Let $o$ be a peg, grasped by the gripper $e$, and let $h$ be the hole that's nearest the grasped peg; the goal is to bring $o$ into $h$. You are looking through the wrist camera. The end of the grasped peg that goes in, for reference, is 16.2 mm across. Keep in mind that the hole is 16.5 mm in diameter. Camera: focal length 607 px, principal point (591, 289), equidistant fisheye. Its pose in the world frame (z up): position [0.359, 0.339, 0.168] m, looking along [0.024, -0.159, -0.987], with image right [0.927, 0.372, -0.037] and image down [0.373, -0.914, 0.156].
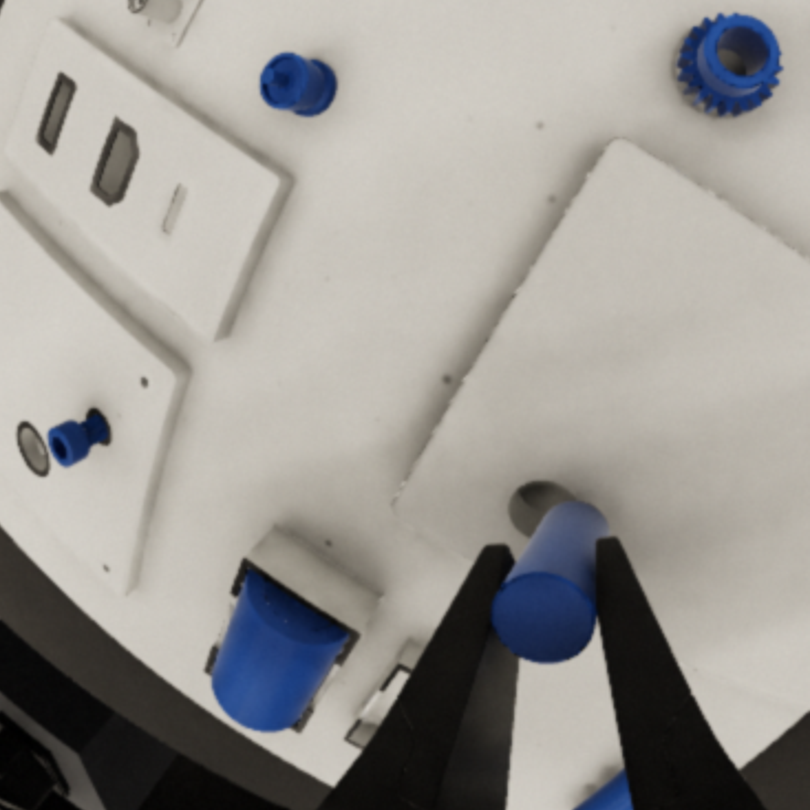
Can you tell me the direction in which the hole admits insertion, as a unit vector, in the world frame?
[0.00, 0.00, -1.00]
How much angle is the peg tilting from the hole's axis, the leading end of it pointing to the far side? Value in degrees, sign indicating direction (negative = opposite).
15
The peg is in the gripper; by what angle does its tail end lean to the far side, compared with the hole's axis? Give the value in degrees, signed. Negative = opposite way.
-15
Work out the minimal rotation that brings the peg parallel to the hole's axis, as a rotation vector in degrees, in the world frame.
[14, 8, 0]
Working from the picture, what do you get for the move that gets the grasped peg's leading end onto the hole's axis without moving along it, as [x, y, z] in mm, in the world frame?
[-8.2, -0.3, 0.0]
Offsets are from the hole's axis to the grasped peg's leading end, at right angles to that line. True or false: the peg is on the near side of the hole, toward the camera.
False
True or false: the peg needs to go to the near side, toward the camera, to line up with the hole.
True
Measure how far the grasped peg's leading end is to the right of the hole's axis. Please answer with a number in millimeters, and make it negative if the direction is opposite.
8.0
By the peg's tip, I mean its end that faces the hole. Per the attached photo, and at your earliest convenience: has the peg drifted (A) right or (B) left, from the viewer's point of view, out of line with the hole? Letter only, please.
A
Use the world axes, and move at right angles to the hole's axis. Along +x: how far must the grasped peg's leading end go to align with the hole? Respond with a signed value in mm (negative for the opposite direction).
-8.2
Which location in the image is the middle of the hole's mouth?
(543, 512)
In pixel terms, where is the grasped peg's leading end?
(575, 533)
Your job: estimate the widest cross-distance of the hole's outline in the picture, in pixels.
72 px
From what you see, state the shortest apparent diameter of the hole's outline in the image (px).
59 px
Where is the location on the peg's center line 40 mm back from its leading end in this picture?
(550, 596)
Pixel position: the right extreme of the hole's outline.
(579, 518)
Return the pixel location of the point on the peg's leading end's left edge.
(540, 526)
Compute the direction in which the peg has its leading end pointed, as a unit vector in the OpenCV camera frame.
[0.08, 0.12, 0.99]
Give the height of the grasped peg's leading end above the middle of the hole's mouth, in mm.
4.6 mm
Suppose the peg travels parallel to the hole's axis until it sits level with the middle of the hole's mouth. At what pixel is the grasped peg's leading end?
(576, 523)
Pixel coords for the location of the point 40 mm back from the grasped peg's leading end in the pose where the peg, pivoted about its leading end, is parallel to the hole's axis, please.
(561, 649)
